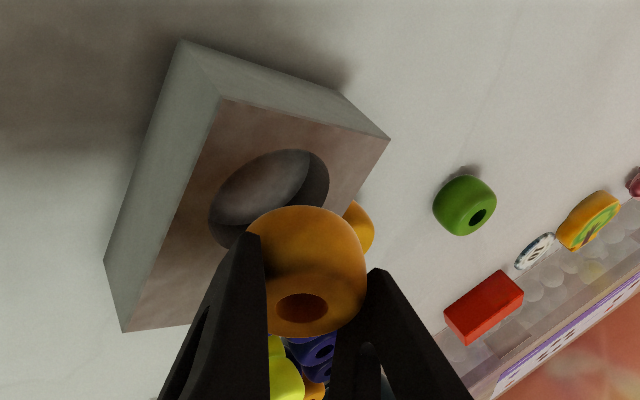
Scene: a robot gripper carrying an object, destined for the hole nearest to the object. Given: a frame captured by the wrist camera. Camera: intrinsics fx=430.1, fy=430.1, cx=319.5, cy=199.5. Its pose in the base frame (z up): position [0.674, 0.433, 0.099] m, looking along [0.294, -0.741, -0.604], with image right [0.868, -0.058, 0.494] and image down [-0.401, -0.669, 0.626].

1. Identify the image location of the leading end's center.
(299, 240)

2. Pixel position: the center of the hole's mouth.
(272, 204)

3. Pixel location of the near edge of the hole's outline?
(244, 163)

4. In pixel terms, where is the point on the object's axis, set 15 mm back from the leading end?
(300, 294)

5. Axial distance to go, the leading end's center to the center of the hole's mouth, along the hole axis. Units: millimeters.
14.0 mm

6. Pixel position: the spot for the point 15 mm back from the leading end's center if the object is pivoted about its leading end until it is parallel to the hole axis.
(331, 288)

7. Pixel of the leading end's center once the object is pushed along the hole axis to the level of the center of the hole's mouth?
(273, 203)

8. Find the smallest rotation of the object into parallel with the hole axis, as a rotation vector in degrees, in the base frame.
[5, 26, 0]

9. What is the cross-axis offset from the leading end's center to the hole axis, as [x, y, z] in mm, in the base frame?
[-0.3, -0.3, 0.0]

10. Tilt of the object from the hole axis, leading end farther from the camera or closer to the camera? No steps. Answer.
farther
